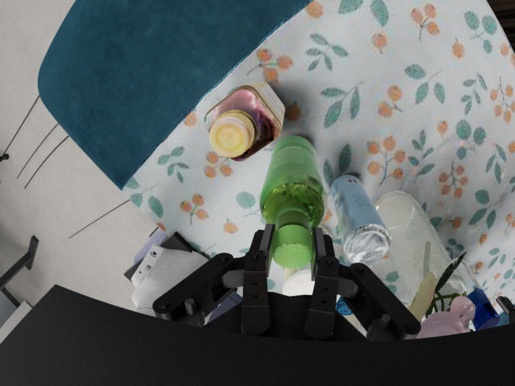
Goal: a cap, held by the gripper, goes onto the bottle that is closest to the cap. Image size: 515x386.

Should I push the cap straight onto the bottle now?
No. Swing the cap's back end 10° nearer to the camera, pivoting on its leading end. Then guide it straight on.
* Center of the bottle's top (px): [293, 236]
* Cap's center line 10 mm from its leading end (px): [292, 248]
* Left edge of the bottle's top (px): [275, 236]
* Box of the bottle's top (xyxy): [276, 221, 310, 250]
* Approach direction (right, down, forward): [0.13, -0.43, 0.90]
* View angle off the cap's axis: 45°
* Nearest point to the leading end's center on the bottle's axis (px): [293, 238]
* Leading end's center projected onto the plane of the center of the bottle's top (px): [292, 237]
